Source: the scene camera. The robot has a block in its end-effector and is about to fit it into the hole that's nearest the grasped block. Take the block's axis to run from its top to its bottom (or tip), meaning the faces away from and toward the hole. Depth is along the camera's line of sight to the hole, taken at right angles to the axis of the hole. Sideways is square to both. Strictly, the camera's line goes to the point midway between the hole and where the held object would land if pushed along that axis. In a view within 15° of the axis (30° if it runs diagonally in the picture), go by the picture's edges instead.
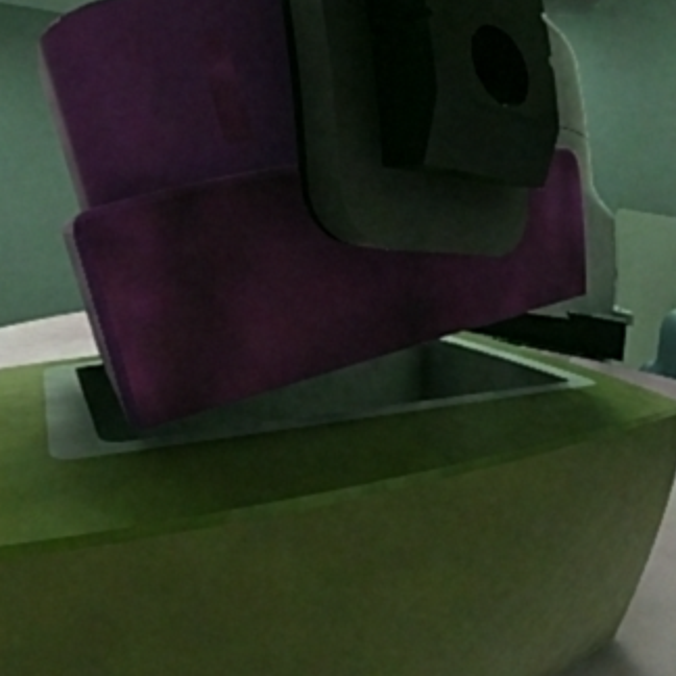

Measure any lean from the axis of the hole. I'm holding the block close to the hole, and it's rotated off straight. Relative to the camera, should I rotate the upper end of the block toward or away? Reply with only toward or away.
away
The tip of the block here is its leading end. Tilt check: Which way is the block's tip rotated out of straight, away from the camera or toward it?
The tip is rotated 9° away from the camera.
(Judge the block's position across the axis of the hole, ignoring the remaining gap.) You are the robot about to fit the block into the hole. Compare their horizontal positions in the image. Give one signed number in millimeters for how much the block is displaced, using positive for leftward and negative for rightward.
-2.6 mm
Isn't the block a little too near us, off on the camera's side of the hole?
Yes
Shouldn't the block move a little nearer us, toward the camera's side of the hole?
No
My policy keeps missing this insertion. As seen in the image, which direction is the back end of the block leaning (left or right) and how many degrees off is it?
Left, 8 degrees
